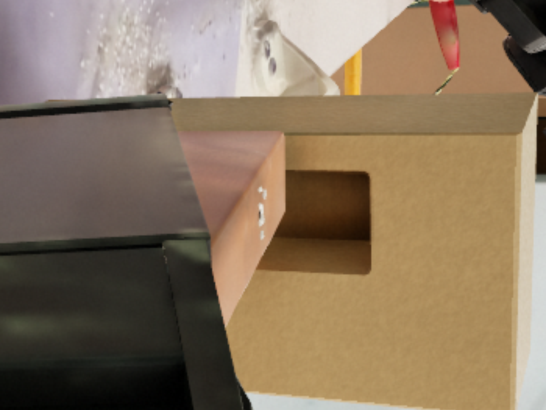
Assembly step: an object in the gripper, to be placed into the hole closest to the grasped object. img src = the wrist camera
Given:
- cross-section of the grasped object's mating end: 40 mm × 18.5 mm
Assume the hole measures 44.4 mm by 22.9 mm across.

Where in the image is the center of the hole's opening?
[265, 220]
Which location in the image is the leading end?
[190, 173]
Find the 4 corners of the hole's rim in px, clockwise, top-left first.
[164, 168], [370, 171], [371, 275], [170, 265]
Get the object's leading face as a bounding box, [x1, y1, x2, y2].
[99, 130, 285, 216]
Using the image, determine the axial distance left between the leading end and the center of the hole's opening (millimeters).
5.2
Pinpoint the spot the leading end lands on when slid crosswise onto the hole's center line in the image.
[259, 227]
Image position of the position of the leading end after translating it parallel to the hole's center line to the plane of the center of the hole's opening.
[197, 167]
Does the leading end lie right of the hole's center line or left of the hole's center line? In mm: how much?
15.8 mm left
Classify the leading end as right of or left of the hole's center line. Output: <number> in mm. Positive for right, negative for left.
-15.8
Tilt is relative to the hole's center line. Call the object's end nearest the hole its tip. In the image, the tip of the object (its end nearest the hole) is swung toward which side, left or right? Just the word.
left
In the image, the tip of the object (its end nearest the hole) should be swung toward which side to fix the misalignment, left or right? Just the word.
right
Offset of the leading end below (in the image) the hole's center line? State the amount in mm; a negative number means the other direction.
-10.0
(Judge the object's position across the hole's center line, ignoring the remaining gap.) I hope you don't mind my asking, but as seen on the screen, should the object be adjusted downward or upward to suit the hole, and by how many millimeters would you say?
Downward, 10.0 mm
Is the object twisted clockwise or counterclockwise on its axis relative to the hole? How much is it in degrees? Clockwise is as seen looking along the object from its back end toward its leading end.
1.2° clockwise
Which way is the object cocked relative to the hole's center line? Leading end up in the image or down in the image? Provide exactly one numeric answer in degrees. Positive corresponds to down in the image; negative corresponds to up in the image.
+1.3
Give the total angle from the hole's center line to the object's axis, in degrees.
5.9
